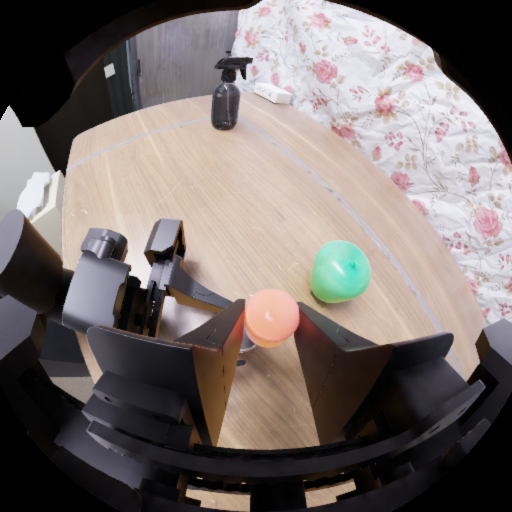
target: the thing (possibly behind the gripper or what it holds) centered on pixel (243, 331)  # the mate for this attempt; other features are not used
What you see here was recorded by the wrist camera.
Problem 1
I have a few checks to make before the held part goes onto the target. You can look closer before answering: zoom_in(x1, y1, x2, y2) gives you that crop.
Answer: zoom_in(210, 270, 330, 390)
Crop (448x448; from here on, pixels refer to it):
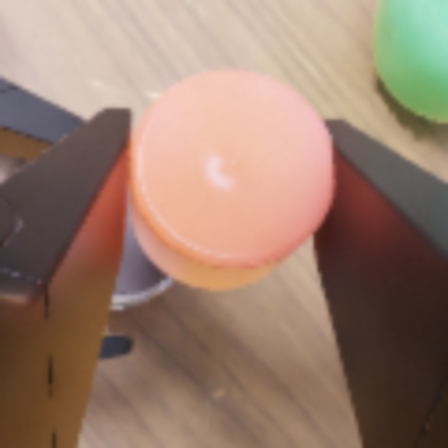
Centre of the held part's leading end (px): [217, 204]
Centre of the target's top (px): [124, 228]
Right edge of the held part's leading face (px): [302, 202]
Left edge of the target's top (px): [49, 224]
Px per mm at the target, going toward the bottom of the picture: 5.8
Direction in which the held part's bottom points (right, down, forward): [-0.03, 0.53, 0.85]
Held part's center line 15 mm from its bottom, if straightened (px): [241, 188]
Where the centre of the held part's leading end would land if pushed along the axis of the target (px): [204, 213]
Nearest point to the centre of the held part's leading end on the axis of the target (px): [130, 220]

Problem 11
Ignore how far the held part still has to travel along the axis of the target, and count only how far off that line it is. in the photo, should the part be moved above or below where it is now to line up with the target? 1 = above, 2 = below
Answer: 2

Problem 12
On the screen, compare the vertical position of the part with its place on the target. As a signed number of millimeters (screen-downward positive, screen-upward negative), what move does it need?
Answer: +2.9 mm

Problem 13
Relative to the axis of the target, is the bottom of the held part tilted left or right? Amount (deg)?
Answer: 8 degrees right

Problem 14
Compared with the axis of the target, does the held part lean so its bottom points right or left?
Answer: Right
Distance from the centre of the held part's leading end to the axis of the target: 13.9 mm
